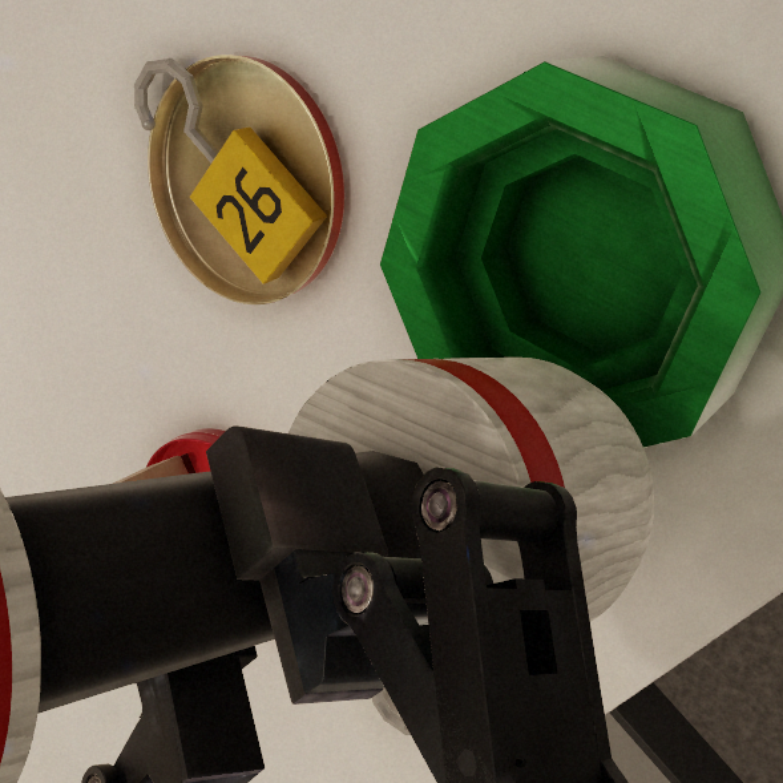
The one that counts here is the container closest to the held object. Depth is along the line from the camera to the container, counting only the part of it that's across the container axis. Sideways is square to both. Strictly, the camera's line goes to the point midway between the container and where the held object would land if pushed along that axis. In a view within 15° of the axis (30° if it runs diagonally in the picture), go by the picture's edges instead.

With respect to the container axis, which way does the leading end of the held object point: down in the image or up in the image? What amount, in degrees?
15° down
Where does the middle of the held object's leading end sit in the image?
[538, 491]
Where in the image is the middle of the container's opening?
[547, 276]
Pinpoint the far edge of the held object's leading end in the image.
[448, 539]
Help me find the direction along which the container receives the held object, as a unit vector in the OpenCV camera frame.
[0.56, -0.27, 0.78]
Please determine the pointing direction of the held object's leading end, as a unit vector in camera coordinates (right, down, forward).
[0.63, -0.01, 0.78]
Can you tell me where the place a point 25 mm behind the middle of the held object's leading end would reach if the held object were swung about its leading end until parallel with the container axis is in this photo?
[473, 544]
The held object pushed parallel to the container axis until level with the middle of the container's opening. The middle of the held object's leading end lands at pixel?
[571, 463]
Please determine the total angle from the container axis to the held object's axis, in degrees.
15
